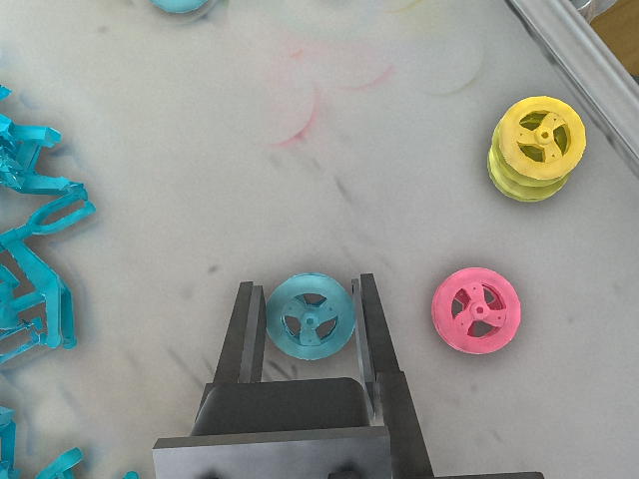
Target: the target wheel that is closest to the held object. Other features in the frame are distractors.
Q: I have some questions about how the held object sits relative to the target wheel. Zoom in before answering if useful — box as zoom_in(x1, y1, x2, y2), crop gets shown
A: zoom_in(240, 220, 390, 370)
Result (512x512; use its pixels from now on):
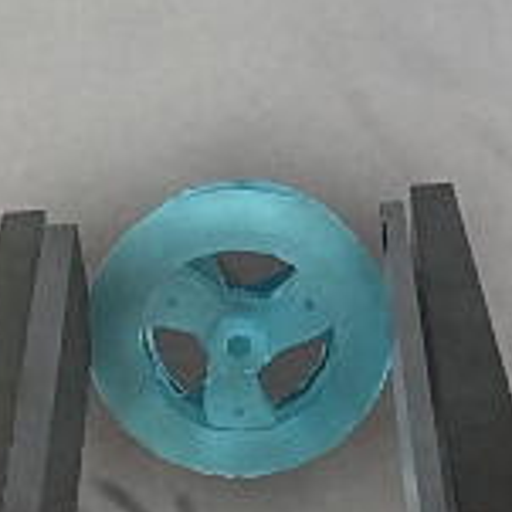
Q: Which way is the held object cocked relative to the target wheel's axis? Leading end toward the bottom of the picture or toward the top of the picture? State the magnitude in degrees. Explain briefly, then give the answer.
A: Leading end at (239, 324)
10 mm back along its center line: (237, 370)
If it were straight, that would be at (237, 326)
The difference has a component of 44.7 px toward the bottom of the picture
At about 10.75 px/mm, that's 44.7 / 10.75 = 4.2 mm
Its tail end leans asin(4.2 / 10) = 25° that way, so its leading end points toward the top of the picture
=> Up, 25°
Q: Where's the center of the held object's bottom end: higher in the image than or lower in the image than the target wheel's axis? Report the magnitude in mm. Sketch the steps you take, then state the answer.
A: Leading end at (239, 324), target wheel at (241, 328)
Gap along the axis ≈ 5.7 mm
Pushed straight on, it lands at (240, 323)
Its miss has a component of 5.0 px toward the top of the picture
Scale that way ≈ 9.73 px/mm
Offset = 5.0 / 9.73 = 0.5 mm
=> Higher, 0.5 mm
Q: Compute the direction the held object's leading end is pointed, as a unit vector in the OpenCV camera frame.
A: [0.00, -0.29, 0.96]
